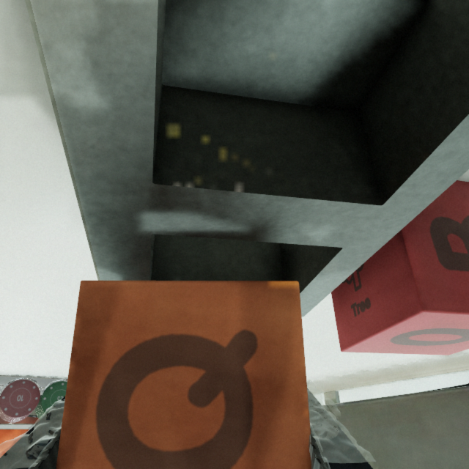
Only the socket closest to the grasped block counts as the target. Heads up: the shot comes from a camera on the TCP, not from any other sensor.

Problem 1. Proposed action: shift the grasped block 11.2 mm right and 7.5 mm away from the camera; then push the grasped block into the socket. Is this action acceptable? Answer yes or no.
No. Tilt the grasped block's tail end 7.8° toward the camera, pivoting on its leading end. Twist it 8.9° clockwise, as seen from its tail end. Then make that move, and slide it straight in.
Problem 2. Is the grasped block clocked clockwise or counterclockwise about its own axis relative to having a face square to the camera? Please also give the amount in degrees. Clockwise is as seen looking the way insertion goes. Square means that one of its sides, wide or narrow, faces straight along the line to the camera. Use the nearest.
counterclockwise, 2.9°
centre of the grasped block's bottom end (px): (195, 301)
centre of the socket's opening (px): (232, 278)
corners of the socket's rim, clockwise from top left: (151, 233), (343, 247), (286, 308), (149, 302)
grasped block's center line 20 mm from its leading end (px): (194, 375)
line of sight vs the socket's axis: 67.0°
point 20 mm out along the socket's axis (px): (234, 341)
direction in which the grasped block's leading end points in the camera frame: [-0.02, -0.93, 0.37]
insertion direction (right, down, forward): [-0.03, -0.87, 0.49]
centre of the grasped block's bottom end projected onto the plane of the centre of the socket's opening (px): (196, 269)
